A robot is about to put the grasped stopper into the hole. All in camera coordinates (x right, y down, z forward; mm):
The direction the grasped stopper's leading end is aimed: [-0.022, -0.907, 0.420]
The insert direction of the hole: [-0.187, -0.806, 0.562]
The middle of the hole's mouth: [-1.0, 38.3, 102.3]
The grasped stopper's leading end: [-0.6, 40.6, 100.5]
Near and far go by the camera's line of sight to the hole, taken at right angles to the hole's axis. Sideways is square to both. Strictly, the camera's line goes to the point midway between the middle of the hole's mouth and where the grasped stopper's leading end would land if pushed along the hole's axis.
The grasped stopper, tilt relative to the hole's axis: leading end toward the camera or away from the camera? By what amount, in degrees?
Toward, 10°

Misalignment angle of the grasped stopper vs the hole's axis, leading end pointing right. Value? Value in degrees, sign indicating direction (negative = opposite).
10

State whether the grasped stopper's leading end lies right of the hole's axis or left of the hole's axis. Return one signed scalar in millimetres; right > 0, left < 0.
-0.2

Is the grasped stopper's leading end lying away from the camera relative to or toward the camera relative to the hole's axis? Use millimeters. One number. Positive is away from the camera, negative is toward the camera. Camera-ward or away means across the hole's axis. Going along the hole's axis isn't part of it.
-0.1
